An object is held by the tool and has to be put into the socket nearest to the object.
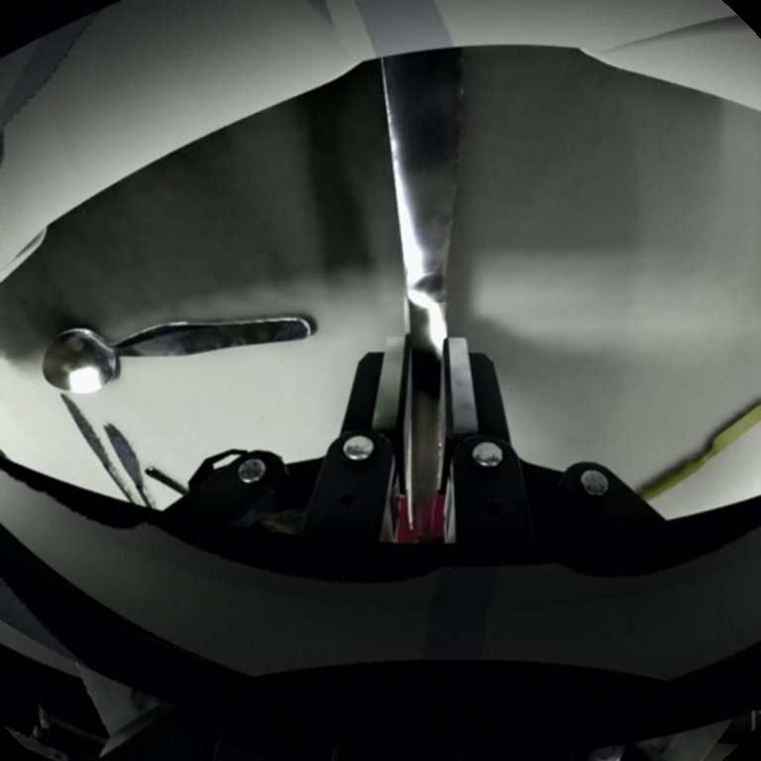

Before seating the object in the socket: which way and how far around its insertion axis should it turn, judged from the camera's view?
clockwise 26°

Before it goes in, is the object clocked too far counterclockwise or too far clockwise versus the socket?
counterclockwise

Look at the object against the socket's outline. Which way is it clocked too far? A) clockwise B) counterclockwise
B

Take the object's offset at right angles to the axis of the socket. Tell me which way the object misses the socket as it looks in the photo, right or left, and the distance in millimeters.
Left, 3 millimeters

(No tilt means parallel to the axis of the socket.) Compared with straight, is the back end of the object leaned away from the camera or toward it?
Away from the camera

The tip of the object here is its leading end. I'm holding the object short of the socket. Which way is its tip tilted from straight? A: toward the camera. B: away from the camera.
A

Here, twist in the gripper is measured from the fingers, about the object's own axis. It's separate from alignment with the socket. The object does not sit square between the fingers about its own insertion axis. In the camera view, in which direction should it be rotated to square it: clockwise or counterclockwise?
Clockwise

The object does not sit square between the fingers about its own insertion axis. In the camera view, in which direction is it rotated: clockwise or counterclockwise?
Counterclockwise

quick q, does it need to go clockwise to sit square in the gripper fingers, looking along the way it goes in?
yes

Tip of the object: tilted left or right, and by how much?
Left by 9°

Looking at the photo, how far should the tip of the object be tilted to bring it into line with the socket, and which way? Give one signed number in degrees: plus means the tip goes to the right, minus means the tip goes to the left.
9°

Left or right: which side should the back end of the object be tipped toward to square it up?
Left

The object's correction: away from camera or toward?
Toward the camera.

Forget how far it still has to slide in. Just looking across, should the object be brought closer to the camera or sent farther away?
closer
